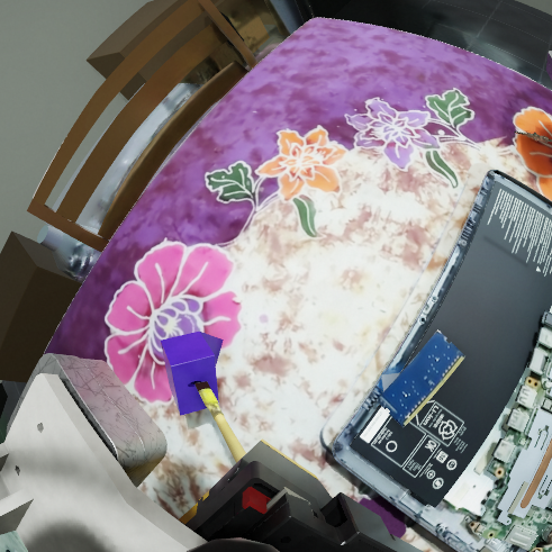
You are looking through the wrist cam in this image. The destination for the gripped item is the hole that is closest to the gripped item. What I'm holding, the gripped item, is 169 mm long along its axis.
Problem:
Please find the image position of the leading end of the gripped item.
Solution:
(200, 383)
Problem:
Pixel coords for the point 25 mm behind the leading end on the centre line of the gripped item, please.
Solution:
(211, 403)
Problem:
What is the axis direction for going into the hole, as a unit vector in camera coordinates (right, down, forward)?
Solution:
[-0.38, -0.44, 0.81]
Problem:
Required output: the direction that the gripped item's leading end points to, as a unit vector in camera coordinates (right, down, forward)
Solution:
[-0.37, -0.42, 0.82]
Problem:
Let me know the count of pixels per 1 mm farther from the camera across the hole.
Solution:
1.0
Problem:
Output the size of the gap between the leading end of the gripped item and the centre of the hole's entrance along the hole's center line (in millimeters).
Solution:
4.2
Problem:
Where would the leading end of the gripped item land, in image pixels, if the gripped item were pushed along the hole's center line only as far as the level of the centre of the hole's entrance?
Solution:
(199, 379)
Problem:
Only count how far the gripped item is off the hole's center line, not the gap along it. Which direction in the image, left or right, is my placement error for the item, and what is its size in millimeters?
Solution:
Right, 4.4 mm
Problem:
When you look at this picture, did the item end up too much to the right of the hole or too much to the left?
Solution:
right
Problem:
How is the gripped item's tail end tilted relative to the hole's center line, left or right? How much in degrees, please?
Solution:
0.0°
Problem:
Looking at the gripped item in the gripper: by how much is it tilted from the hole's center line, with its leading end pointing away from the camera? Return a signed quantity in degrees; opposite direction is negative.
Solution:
1.1
